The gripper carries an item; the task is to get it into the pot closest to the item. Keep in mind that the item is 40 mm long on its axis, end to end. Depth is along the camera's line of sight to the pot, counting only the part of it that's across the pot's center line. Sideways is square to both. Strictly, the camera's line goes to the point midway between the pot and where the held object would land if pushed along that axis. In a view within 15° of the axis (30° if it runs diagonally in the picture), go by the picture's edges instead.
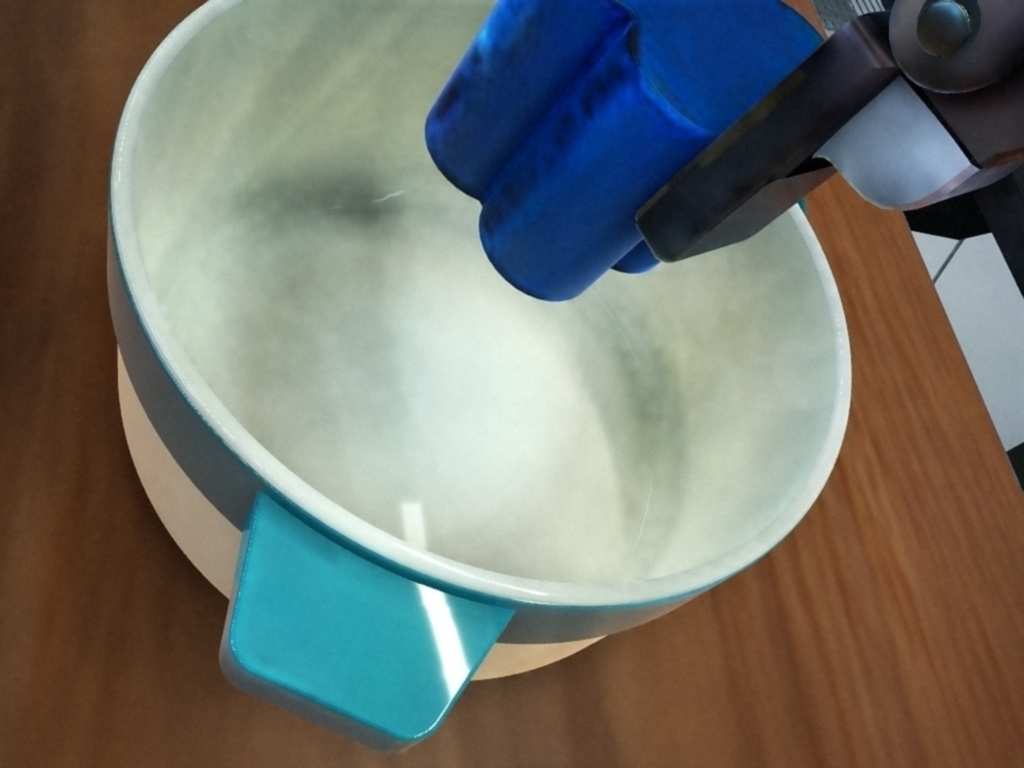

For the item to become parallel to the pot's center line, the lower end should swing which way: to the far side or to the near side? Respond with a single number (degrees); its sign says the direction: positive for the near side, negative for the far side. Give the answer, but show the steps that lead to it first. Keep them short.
If it were straight, the item would be seen about 50° from end-on
It's seen about 47° from end-on
Its rear end leans 50 - 47 = 3° to the near side, so its lower end points to the far side
=> 3
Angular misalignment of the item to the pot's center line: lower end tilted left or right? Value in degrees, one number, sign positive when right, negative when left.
-8
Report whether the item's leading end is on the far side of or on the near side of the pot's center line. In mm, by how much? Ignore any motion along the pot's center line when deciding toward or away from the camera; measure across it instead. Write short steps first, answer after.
Lower end at (550, 186), pot at (529, 222)
Gap along the axis ≈ 5.9 mm
Pushed straight in, it lands at (535, 211)
Its miss has a component of 12.7 px to the far side
Scale that way ≈ 4.24 px/mm
Offset = 12.7 / 4.24 = 3.0 mm
=> 3.0 mm to the far side
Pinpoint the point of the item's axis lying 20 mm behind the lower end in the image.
(621, 106)
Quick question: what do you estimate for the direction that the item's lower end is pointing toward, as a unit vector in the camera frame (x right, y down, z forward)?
[-0.46, 0.38, 0.80]
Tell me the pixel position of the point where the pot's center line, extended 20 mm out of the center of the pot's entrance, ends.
(583, 133)
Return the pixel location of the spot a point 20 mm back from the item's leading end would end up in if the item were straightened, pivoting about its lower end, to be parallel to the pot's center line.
(607, 91)
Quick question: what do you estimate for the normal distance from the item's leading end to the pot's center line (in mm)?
3.0
